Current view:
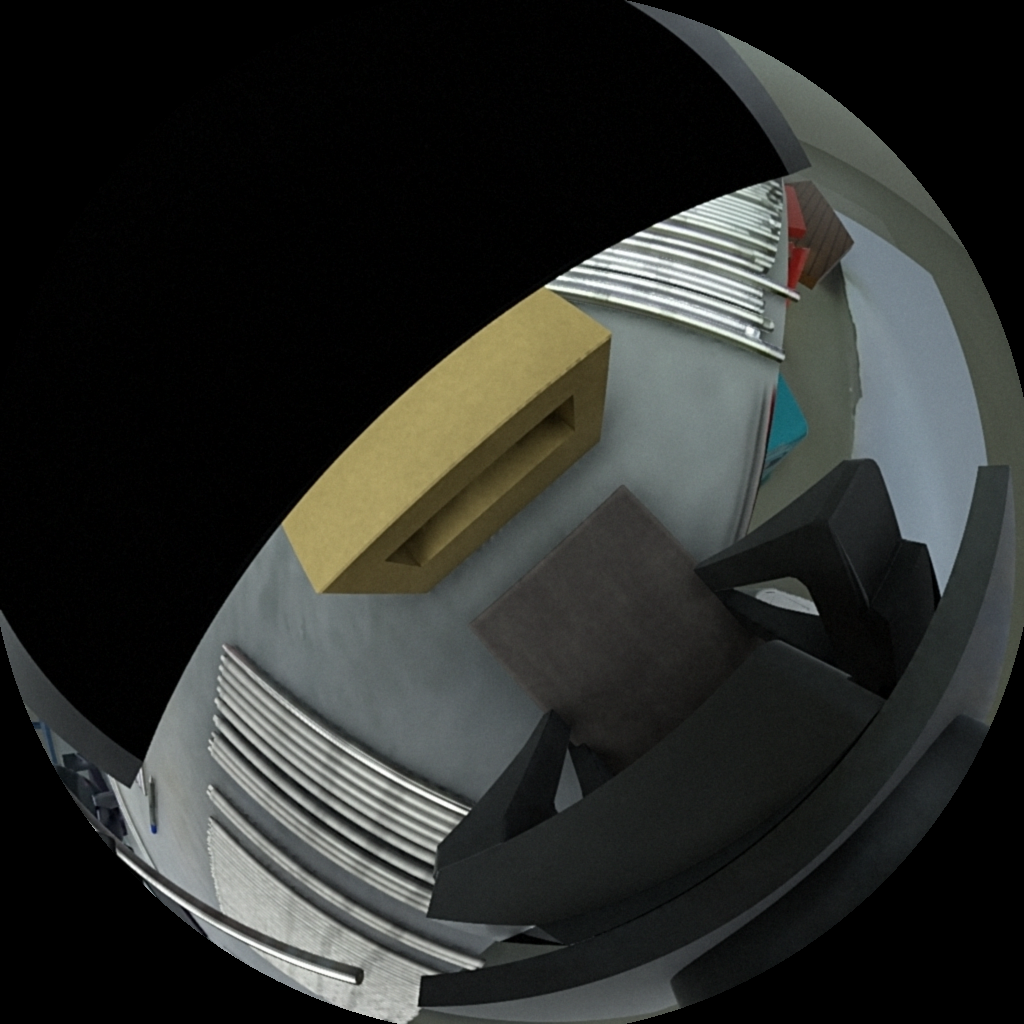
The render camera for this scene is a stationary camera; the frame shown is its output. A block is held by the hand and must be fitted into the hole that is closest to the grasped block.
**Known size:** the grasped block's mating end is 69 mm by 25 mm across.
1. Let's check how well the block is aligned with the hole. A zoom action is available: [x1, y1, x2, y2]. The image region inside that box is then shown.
[270, 320, 780, 830]
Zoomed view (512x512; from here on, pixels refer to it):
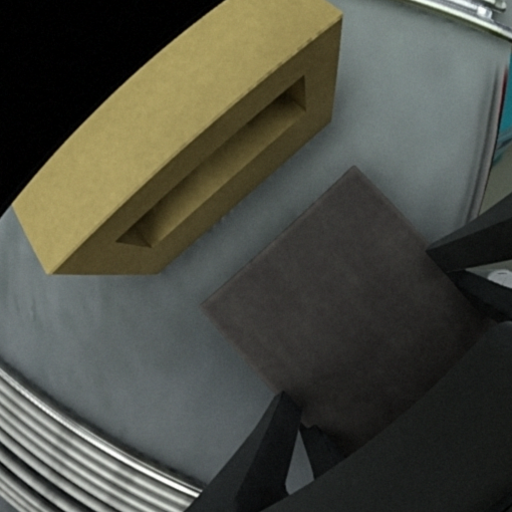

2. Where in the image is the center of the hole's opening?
(219, 169)

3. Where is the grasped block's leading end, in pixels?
(279, 239)

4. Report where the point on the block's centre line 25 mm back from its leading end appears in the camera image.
(328, 292)

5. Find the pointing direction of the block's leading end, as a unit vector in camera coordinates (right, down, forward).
[-0.65, -0.71, 0.28]

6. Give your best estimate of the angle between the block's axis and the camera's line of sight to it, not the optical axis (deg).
83°

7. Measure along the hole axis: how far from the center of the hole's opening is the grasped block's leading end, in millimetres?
24.8 mm

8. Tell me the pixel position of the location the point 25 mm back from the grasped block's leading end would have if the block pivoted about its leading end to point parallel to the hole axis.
(327, 293)

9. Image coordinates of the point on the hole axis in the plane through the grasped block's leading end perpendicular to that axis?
(274, 232)

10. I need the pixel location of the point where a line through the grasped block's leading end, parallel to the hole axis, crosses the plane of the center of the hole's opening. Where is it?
(234, 188)

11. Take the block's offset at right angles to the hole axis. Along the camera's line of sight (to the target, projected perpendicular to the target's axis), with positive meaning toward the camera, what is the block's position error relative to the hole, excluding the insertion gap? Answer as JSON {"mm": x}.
{"mm": -24.9}

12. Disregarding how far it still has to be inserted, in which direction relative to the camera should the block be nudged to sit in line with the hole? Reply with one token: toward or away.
toward

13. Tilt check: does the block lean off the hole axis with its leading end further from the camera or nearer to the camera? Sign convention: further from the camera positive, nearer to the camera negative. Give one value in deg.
1

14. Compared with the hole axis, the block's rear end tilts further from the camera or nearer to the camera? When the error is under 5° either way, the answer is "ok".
ok

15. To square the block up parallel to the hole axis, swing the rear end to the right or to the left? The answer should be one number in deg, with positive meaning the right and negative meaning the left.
-1
